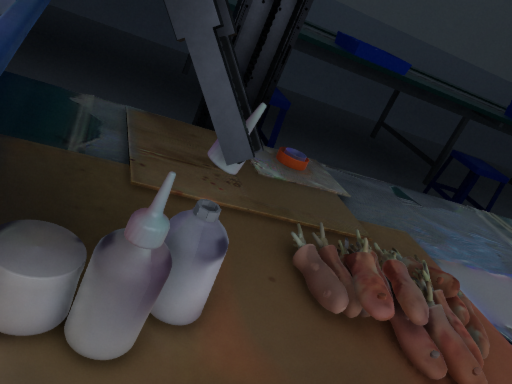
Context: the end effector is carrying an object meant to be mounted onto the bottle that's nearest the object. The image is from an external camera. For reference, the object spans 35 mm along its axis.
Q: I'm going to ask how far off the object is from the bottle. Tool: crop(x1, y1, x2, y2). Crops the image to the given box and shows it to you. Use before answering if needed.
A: crop(140, 70, 340, 270)
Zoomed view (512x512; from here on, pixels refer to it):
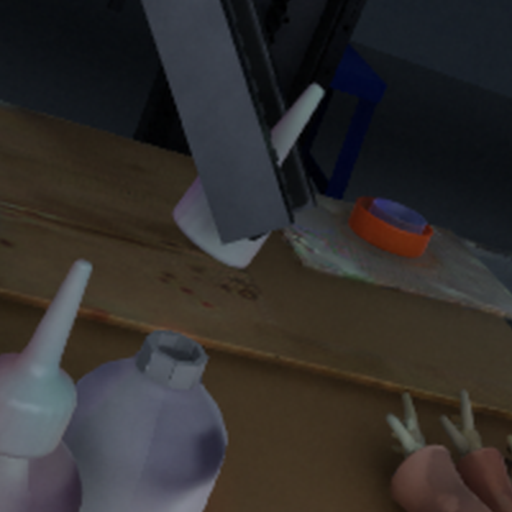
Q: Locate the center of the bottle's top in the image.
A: (177, 347)
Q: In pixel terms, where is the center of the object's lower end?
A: (208, 240)
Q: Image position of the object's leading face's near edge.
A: (201, 257)
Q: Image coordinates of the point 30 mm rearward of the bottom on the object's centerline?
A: (303, 109)
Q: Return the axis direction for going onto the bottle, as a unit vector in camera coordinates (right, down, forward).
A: [-0.38, 0.84, 0.39]
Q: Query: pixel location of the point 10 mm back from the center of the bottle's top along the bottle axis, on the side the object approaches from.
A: (195, 303)
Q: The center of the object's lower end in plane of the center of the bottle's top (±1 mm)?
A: no
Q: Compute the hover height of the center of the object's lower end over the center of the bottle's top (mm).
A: 25 mm
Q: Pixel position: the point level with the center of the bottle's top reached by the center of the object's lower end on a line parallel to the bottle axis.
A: (162, 352)
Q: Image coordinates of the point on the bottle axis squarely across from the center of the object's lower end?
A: (223, 237)
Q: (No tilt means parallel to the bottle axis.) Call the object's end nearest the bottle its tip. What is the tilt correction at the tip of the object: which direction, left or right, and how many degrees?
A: Right, 12.5°
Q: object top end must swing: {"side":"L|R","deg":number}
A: {"side":"L","deg":12.5}
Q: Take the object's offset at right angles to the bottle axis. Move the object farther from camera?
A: Yes
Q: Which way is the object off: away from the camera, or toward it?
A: toward
